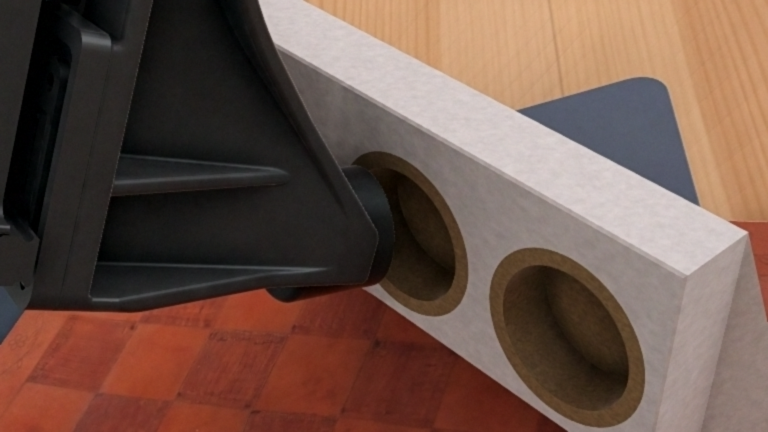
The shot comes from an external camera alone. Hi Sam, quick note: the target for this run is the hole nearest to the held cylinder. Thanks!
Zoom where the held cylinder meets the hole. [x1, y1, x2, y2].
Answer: [130, 20, 480, 370]
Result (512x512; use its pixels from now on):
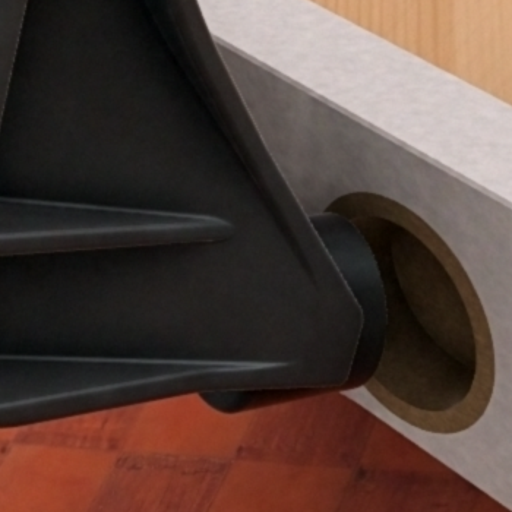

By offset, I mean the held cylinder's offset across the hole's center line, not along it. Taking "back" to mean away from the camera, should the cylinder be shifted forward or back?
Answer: forward

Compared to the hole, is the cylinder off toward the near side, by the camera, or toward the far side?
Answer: Toward the far side, 3.9 mm.

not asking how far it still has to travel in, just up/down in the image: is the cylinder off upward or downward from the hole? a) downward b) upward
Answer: b

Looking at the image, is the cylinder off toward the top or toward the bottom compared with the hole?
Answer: It's off toward the top of the image.

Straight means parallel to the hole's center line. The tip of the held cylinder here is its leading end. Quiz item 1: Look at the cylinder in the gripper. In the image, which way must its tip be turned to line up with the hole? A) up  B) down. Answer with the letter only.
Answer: A

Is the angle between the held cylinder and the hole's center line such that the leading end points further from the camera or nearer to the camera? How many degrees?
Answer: Nearer, 2 deg

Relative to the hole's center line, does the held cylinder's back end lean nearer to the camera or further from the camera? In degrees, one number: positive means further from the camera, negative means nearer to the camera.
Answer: 2

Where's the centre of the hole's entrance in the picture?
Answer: (399, 314)

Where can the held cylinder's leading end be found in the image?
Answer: (340, 300)

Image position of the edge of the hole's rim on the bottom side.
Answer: (450, 408)

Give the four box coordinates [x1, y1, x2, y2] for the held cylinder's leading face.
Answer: [296, 212, 388, 388]

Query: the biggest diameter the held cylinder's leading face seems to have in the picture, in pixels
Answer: 178 px

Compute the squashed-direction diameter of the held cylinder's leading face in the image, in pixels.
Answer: 88 px

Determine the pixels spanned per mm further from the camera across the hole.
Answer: 3.5

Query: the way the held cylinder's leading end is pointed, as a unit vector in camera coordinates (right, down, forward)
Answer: [0.85, -0.14, 0.51]

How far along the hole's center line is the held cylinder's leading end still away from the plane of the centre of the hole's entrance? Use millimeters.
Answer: 6.1 mm

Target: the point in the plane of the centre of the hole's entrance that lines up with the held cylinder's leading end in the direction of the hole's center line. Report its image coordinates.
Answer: (367, 285)
